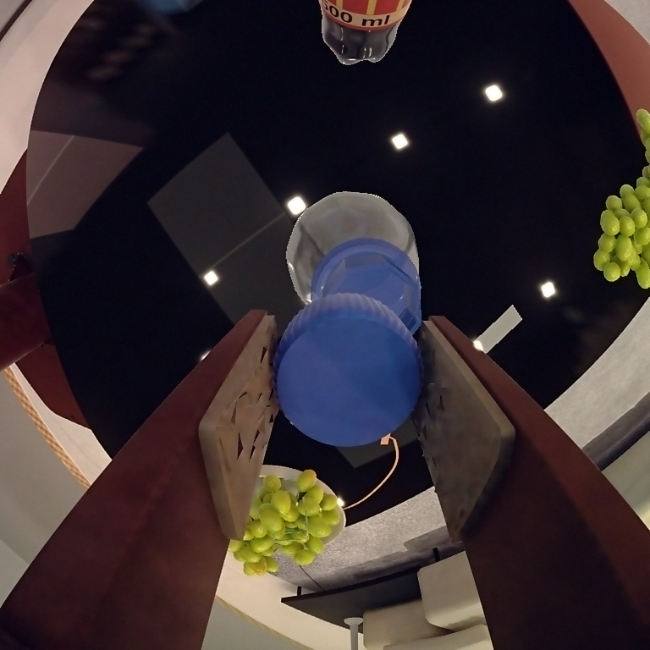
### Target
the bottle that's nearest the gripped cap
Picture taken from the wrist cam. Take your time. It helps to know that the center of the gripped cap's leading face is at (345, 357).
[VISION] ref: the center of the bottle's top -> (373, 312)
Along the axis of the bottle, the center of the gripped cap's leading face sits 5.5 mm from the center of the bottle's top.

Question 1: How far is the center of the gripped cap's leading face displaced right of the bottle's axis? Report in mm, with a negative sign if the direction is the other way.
-8.5
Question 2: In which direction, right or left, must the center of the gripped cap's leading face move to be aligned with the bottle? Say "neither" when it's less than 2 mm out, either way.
Right
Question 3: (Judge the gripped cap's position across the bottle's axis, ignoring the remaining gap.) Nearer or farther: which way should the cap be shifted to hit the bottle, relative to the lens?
Nearer
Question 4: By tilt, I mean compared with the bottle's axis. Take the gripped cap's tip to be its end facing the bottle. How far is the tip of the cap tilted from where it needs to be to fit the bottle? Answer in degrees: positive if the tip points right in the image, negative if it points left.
-2°
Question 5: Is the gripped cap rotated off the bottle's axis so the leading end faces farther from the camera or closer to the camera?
Farther
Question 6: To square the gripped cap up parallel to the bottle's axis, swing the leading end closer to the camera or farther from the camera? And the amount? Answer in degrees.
6° closer
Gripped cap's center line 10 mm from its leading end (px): (347, 375)
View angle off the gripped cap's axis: 22°
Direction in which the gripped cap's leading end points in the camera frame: [0.02, -0.27, 0.96]
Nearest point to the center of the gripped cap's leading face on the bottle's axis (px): (376, 320)
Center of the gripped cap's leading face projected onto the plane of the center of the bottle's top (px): (344, 347)
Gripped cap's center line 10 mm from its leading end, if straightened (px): (347, 379)
